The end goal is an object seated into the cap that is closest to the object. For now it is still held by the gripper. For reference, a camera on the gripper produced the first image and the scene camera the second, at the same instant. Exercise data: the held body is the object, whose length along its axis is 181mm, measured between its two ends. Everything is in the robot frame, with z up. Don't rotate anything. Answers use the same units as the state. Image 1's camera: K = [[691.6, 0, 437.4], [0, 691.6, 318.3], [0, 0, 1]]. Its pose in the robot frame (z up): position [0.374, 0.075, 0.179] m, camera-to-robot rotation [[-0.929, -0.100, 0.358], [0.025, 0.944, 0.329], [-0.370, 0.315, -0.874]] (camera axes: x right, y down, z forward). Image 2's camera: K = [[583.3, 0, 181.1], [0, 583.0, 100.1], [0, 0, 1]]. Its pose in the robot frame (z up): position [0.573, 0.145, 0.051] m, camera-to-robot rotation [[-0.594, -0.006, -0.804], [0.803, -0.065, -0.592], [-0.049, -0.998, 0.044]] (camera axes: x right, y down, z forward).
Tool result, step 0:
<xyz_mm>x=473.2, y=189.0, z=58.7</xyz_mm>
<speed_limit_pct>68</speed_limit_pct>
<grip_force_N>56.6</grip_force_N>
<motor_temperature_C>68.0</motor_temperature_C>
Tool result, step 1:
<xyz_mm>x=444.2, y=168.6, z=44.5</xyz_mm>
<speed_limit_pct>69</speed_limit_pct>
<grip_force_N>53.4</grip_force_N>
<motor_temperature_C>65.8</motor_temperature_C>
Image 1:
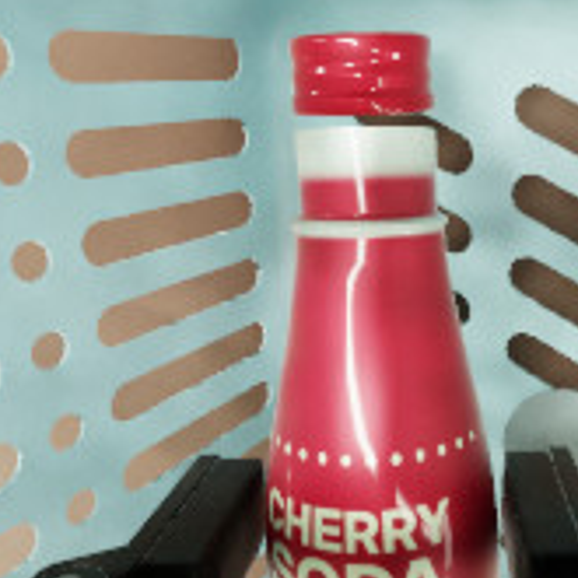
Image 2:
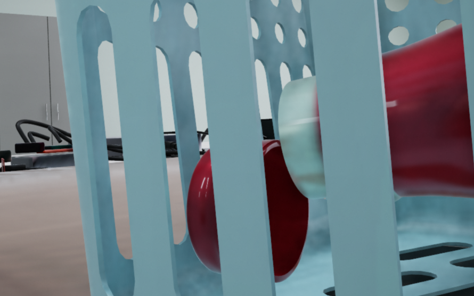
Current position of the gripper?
x=444.2, y=168.6, z=44.5
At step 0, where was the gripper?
x=473.2, y=189.0, z=58.7
